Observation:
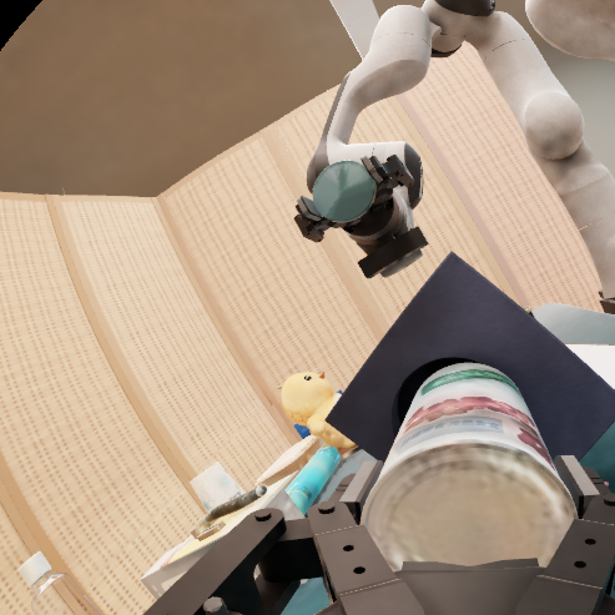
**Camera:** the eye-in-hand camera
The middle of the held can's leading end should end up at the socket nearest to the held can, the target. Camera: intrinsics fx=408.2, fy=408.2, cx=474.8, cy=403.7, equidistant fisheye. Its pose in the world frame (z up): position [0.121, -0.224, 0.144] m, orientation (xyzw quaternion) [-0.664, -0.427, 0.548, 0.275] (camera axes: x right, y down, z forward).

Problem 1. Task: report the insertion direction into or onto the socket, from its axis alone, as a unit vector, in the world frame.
[-1.00, 0.00, 0.00]

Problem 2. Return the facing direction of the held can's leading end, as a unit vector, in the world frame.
[-1.00, 0.02, 0.01]

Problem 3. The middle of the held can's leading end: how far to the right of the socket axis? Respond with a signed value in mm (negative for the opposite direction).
8.2

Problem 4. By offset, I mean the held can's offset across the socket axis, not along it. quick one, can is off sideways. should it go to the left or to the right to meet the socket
to the left

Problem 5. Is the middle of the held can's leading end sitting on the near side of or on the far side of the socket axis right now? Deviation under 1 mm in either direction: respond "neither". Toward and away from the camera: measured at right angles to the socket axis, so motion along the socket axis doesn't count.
neither
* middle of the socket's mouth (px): (453, 419)
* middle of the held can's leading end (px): (468, 420)
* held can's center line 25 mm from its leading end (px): (469, 436)
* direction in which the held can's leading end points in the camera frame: [-0.02, -0.28, 0.96]
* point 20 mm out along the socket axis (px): (453, 431)
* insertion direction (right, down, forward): [-0.03, -0.27, 0.96]
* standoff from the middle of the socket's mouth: 0.9 mm
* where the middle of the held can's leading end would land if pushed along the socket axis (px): (468, 420)
